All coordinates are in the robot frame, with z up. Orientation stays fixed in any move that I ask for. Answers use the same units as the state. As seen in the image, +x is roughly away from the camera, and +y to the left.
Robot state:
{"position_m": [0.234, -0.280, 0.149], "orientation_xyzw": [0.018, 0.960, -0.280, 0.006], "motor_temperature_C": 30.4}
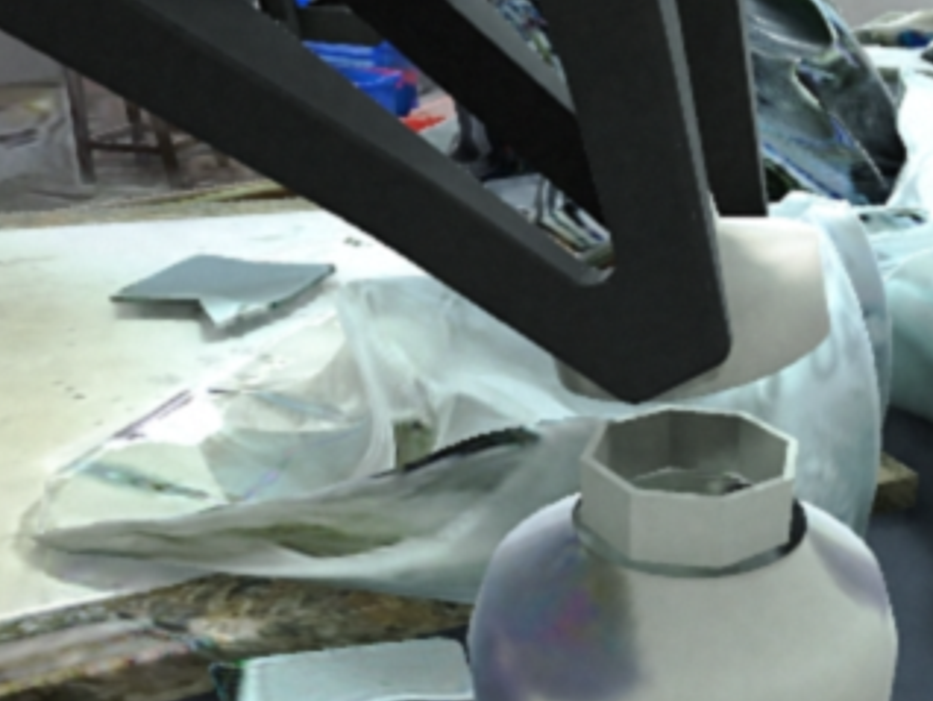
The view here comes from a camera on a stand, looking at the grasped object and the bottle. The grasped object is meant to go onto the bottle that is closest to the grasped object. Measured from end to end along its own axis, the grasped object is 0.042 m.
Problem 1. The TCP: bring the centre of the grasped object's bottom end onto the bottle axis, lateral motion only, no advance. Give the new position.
[0.233, -0.280, 0.149]

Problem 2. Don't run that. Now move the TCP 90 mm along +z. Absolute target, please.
[0.234, -0.280, 0.239]
